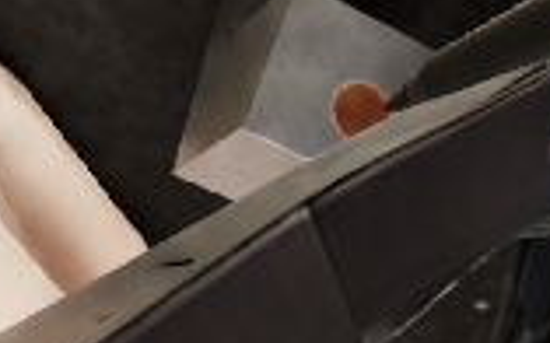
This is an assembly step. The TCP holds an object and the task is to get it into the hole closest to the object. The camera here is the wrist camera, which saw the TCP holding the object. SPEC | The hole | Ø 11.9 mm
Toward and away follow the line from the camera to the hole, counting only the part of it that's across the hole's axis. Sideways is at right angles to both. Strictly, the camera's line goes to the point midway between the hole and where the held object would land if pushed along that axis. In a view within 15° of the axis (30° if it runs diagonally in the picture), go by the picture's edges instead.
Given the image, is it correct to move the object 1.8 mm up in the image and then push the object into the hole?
No. Tilt the object's back end 7 deg closer to the camera, pivoting on its leading end. Then make that move, and push it straight in.
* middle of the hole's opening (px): [361, 112]
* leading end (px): [387, 108]
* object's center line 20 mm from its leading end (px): [451, 76]
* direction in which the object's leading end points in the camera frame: [-0.63, 0.36, 0.68]
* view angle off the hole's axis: 31 deg
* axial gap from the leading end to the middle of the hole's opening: 8.4 mm
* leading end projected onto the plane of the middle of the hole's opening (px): [367, 120]
